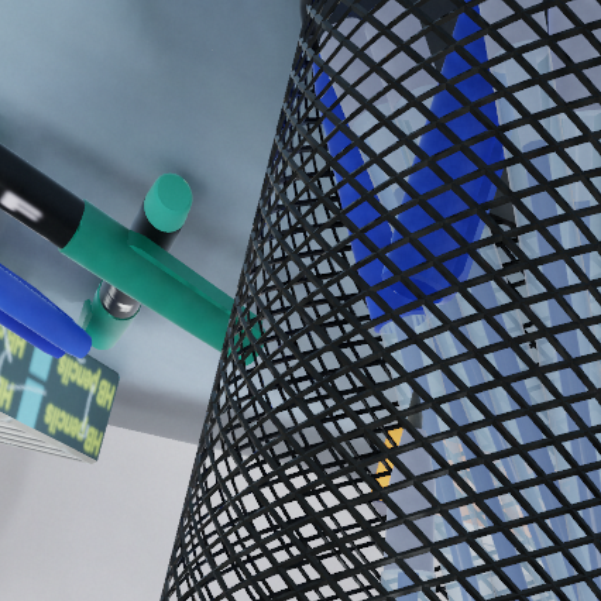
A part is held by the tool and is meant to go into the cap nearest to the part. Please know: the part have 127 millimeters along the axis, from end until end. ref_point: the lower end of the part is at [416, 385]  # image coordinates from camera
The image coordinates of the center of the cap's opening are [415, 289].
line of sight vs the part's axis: 74°

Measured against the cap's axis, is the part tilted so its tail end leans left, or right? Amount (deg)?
14° right
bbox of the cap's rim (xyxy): [387, 275, 442, 303]

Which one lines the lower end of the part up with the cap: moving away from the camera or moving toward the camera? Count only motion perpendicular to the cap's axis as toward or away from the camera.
toward

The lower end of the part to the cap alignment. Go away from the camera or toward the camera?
toward
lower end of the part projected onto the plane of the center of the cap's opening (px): [439, 306]
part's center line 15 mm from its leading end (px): [411, 498]
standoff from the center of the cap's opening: 10.8 mm
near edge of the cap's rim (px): [418, 278]
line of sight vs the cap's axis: 70°
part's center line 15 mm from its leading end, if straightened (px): [384, 494]

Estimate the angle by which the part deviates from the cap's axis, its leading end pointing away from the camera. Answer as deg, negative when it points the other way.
+2

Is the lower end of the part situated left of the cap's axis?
no
